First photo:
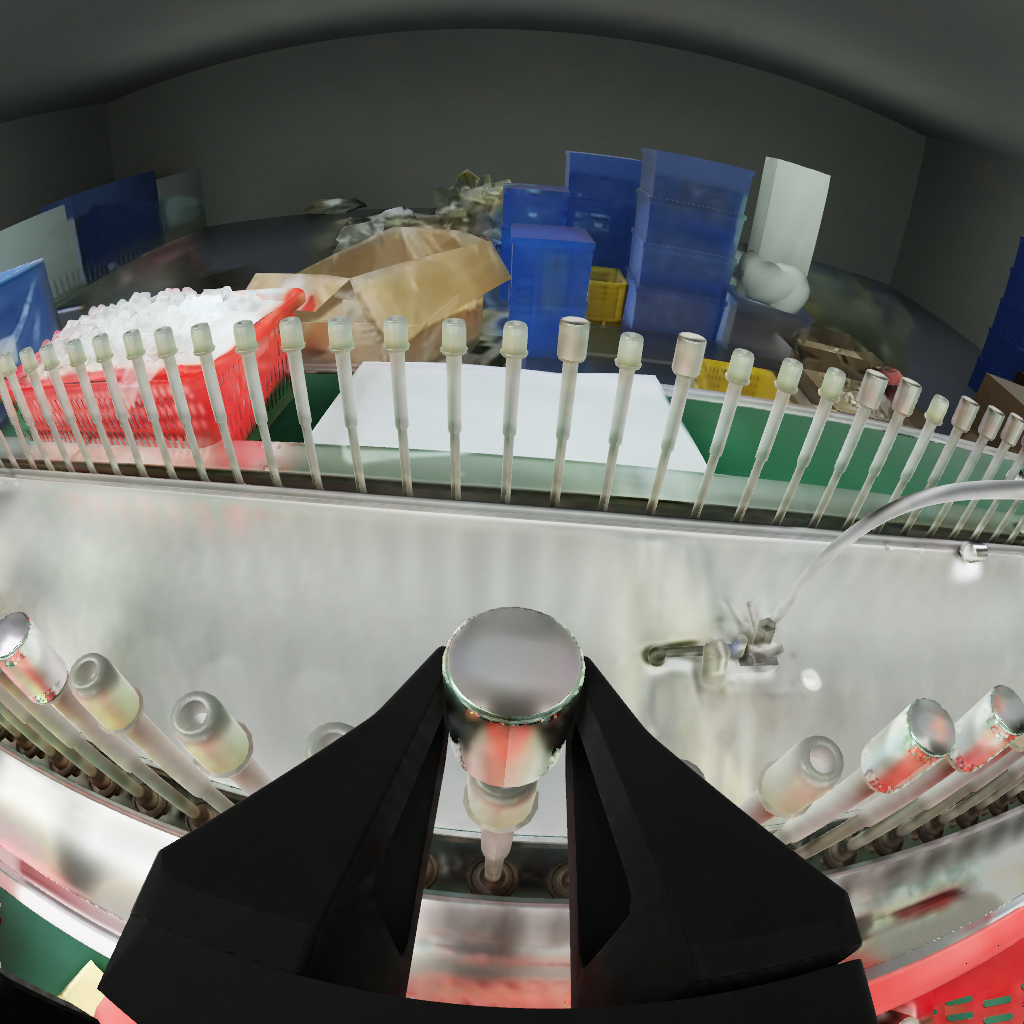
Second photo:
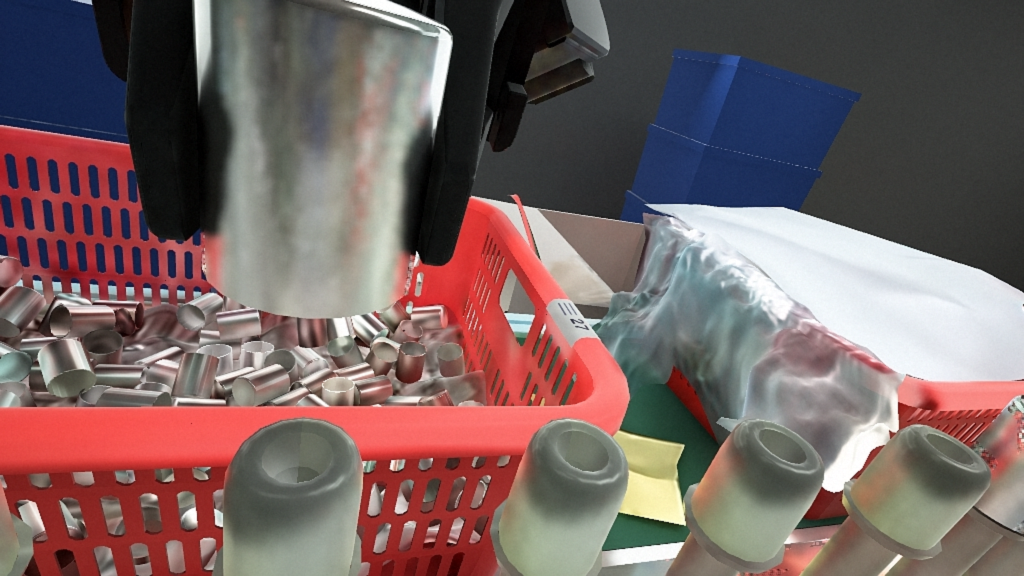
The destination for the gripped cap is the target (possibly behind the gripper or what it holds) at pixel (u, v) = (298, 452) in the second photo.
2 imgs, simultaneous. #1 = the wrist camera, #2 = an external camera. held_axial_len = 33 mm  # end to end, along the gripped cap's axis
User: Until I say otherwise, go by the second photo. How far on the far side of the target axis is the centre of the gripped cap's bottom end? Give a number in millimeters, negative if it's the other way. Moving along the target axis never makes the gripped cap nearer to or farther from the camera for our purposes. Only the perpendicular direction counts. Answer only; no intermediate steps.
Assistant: 2

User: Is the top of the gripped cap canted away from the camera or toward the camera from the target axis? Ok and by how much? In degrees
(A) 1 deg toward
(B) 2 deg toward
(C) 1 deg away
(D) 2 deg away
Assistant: B
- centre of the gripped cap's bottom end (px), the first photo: (507,735)
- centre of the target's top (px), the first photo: (503,771)
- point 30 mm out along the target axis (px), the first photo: (508,729)
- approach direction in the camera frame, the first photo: [-0.05, 0.74, 0.67]
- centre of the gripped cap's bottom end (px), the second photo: (314,266)
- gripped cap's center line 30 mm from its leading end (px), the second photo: (333,17)
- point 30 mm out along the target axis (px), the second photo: (310,283)
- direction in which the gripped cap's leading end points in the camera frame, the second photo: [-0.24, 0.86, 0.44]
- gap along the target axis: 31 mm
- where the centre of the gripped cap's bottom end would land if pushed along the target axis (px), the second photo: (302,442)
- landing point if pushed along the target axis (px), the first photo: (502,778)

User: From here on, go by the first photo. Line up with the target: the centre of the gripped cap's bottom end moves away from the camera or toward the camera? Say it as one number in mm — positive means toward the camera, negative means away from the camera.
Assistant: -2

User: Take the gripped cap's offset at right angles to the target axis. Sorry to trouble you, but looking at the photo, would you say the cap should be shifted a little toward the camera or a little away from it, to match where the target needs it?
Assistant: away
